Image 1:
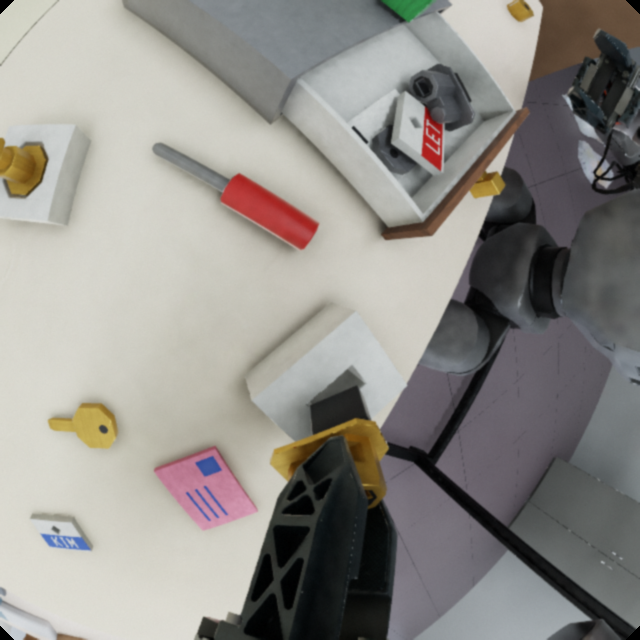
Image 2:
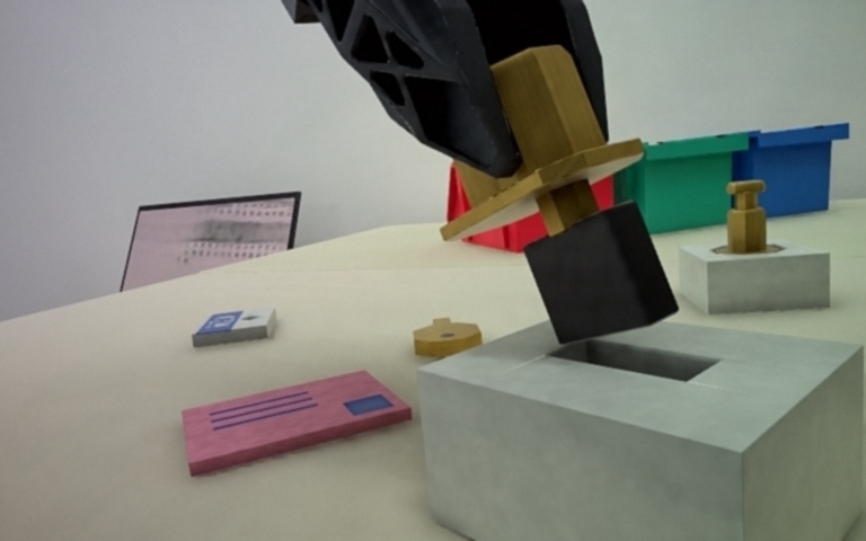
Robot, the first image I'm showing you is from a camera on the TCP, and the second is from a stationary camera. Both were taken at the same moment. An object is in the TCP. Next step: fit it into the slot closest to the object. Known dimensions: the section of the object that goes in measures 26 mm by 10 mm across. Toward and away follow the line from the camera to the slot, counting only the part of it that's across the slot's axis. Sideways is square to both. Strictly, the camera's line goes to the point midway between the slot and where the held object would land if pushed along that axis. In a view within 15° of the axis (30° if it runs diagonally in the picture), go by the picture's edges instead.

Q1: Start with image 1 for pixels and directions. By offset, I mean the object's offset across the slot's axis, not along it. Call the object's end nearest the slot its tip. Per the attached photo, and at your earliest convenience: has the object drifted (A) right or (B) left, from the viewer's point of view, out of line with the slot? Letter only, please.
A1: B
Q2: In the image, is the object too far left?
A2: Yes
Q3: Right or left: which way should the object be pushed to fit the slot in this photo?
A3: It should be pushed to the right.
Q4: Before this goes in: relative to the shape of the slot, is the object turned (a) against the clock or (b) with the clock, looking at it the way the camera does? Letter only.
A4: b
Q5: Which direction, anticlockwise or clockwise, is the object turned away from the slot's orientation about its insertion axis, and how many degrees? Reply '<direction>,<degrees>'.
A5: clockwise,9
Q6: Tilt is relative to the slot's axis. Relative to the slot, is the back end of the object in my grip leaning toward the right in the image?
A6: No
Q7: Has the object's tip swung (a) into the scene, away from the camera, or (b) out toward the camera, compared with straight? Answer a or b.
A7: b
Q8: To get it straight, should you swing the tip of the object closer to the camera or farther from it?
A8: farther
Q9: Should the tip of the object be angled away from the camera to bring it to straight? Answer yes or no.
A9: yes
